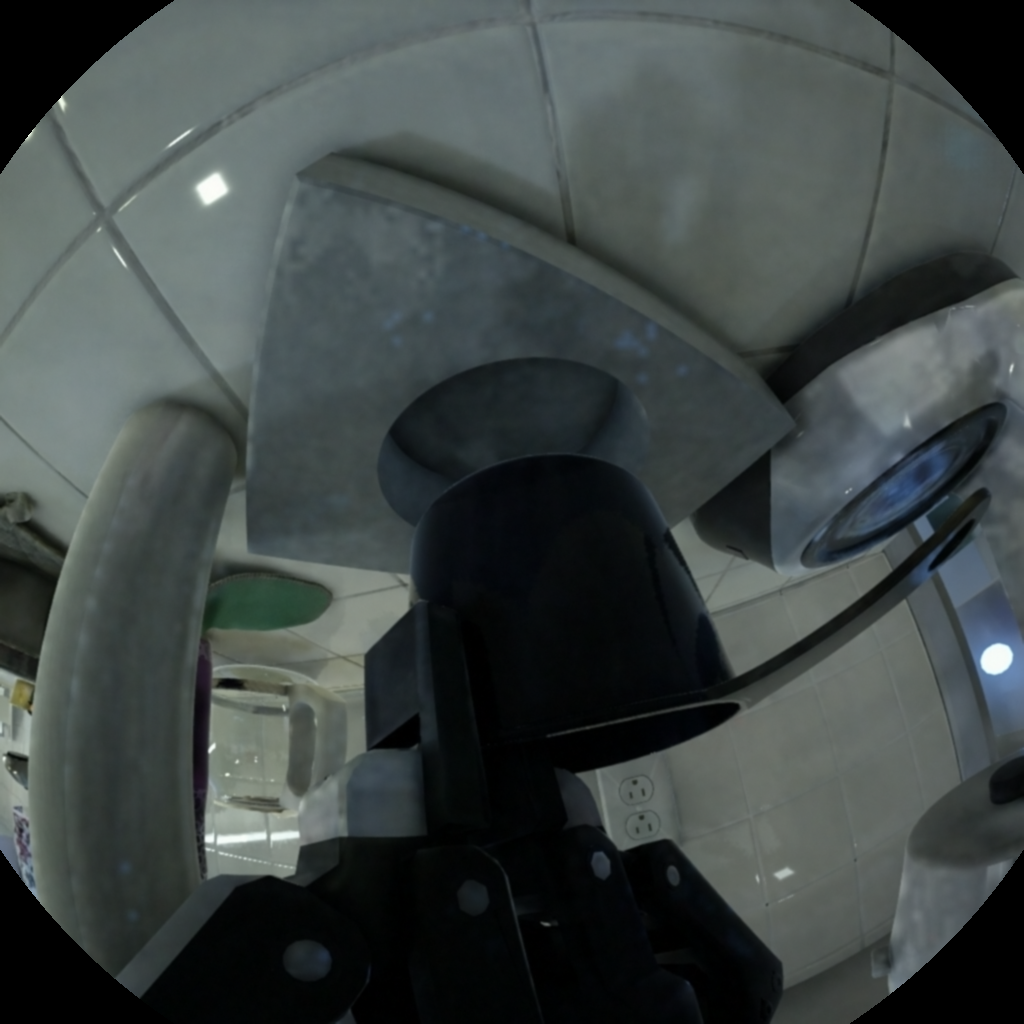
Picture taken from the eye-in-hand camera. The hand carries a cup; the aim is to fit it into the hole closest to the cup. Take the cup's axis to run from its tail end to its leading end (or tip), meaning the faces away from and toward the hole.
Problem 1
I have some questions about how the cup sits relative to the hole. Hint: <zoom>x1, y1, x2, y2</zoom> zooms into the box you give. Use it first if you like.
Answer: <zoom>160, 240, 770, 850</zoom>
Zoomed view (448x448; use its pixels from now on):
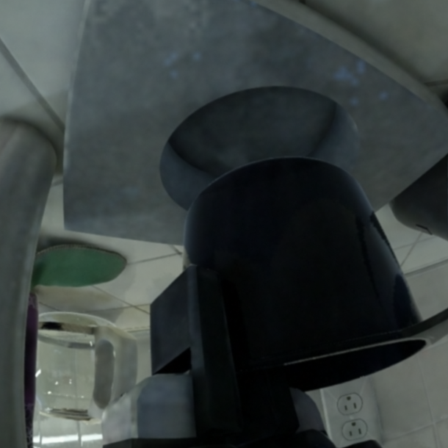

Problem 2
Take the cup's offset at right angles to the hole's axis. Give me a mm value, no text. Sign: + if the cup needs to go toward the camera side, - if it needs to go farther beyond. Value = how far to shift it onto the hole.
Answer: 12.7

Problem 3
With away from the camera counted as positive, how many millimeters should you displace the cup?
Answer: -12.7 mm

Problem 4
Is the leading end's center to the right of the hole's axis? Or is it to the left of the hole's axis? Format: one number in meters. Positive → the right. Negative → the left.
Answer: +0.0007

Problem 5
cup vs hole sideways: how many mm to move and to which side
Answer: 0.7 mm, left

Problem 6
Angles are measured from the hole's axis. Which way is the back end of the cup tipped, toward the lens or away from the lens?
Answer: Toward the lens

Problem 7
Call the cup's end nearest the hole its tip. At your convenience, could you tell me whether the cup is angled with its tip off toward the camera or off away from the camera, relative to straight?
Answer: Away
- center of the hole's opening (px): (263, 170)
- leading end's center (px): (276, 221)
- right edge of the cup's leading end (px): (359, 203)
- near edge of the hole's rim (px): (244, 89)
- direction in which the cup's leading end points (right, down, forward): [-0.13, -0.74, 0.66]
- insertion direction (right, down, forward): [-0.16, -0.82, 0.55]

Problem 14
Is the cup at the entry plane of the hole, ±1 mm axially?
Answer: no
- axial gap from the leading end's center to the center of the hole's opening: 0.0158 m
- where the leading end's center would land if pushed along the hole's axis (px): (268, 189)
